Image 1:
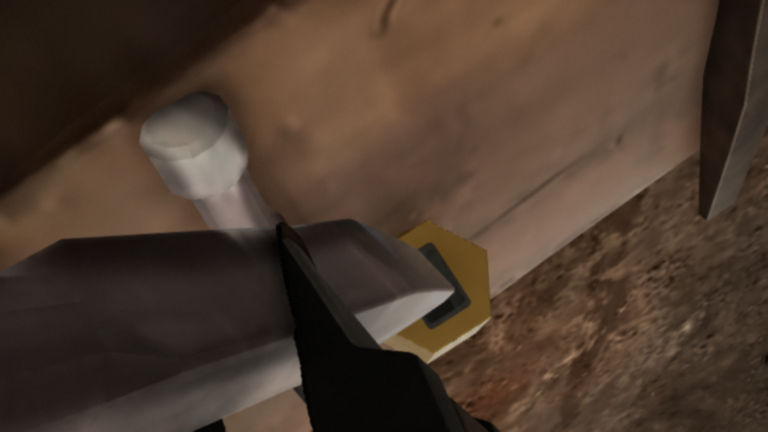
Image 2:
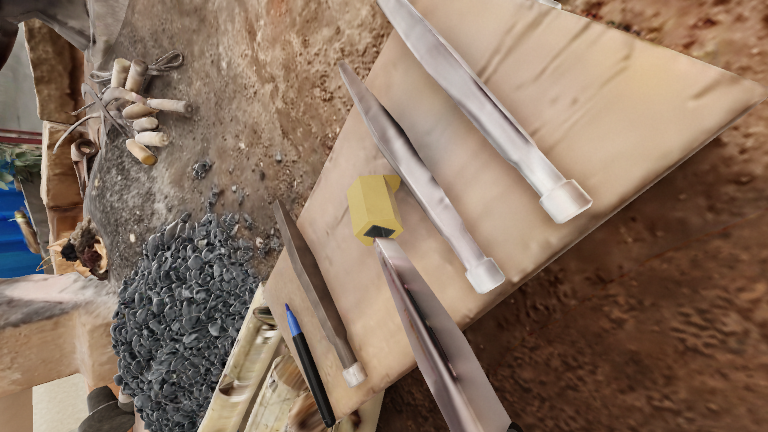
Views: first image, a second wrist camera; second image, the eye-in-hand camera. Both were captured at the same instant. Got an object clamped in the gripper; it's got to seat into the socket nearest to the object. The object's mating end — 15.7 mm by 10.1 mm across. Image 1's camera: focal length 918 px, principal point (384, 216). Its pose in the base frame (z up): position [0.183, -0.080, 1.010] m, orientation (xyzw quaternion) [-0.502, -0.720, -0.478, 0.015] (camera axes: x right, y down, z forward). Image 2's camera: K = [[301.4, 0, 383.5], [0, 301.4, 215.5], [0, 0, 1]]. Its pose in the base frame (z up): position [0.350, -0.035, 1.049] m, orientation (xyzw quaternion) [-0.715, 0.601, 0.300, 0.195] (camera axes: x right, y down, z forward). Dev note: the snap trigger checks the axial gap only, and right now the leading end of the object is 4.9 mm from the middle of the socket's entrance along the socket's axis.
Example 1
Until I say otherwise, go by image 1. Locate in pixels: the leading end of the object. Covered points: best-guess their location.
(428, 275)
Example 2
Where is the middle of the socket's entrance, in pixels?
(430, 285)
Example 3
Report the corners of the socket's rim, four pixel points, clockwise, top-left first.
(395, 269), (431, 246), (466, 301), (430, 324)
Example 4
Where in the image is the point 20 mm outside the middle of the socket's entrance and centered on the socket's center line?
(435, 272)
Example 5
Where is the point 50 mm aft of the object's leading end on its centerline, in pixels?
(386, 285)
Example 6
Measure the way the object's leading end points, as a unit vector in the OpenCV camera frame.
[0.22, 0.02, 0.98]
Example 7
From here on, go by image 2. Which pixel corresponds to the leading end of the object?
(382, 239)
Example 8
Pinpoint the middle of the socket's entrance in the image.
(379, 232)
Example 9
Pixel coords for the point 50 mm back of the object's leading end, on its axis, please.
(412, 295)
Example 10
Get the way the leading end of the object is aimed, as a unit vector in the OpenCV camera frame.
[-0.32, -0.55, 0.77]
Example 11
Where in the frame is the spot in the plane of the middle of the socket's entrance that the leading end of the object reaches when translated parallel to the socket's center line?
(381, 233)
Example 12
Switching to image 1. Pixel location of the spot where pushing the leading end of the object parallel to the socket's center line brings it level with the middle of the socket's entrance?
(427, 278)
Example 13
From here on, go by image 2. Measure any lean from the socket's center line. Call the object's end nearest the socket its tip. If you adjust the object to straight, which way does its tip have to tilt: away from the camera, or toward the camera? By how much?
Toward the camera, 15 degrees
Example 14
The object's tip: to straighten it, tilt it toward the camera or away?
Toward, by 15°.
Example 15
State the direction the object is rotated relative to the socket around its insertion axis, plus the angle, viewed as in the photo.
counterclockwise, 11°
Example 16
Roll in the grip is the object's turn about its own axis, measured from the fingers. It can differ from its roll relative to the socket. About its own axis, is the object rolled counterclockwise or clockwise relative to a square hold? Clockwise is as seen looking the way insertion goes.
counterclockwise
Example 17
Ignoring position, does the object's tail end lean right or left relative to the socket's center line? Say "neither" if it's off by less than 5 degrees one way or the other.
right
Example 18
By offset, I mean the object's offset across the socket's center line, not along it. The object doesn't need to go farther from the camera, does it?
No, it doesn't.
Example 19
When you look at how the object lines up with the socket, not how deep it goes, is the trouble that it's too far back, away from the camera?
Yes
